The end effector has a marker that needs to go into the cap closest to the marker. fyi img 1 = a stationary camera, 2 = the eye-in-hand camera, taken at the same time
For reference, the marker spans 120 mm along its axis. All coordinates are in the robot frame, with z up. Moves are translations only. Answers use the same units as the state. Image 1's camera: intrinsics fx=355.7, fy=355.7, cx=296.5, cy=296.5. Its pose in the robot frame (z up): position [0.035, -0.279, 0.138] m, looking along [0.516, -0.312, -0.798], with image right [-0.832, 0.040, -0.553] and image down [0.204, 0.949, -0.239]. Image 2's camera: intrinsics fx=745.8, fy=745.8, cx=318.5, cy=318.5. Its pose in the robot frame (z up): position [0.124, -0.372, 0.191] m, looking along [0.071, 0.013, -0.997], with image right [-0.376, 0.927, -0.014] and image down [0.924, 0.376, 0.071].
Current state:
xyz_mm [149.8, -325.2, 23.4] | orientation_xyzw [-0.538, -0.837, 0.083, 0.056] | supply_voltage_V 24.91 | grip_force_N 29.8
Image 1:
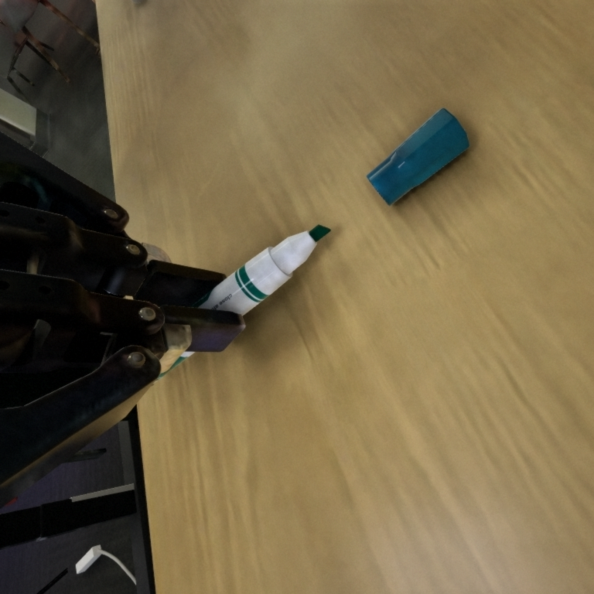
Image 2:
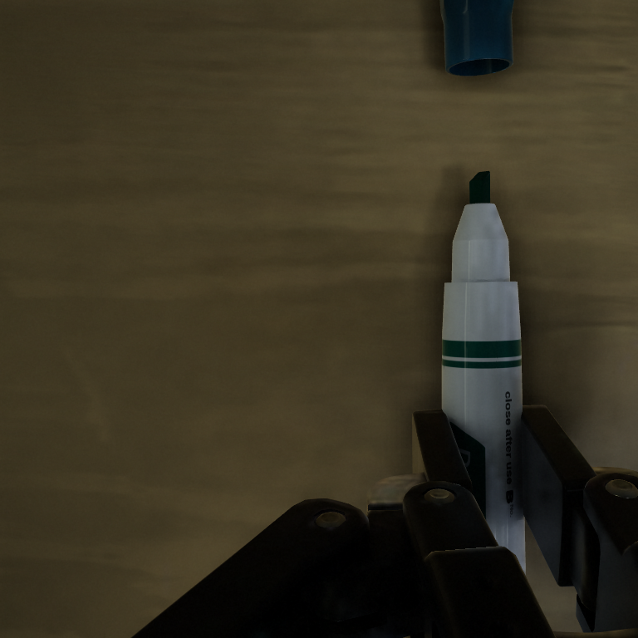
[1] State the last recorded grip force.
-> 29.8 N
